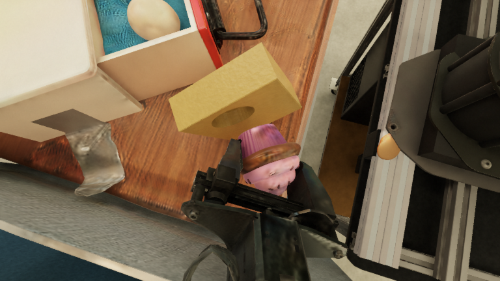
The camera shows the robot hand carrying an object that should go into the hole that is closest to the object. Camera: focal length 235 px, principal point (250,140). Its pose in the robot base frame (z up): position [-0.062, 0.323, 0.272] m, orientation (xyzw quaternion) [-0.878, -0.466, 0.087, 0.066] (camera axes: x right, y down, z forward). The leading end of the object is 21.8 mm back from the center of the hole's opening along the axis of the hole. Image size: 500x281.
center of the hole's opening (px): (233,117)
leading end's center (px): (255,130)
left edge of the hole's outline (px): (212,125)
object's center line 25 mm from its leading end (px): (266,160)
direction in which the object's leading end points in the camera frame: [-0.33, -0.93, 0.18]
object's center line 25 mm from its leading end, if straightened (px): (267,160)
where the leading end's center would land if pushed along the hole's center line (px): (246,106)
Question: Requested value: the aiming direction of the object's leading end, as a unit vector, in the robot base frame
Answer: [-0.97, 0.25, 0.04]
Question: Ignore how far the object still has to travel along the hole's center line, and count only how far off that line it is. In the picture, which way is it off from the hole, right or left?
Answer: right
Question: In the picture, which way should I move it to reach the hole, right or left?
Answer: left
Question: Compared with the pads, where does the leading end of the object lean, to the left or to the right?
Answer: left
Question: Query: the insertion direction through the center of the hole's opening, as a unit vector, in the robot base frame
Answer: [-0.97, 0.23, 0.00]
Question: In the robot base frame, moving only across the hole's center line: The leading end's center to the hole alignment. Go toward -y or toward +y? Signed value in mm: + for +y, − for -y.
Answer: -13.4
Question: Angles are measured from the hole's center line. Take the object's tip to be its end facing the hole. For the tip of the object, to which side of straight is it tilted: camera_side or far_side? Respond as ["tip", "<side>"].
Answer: ["tip", "camera_side"]
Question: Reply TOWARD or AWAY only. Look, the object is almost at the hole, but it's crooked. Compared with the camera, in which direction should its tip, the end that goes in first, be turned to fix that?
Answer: AWAY
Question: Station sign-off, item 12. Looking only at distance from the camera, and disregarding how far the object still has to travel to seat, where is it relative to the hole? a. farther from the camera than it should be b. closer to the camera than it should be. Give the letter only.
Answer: b
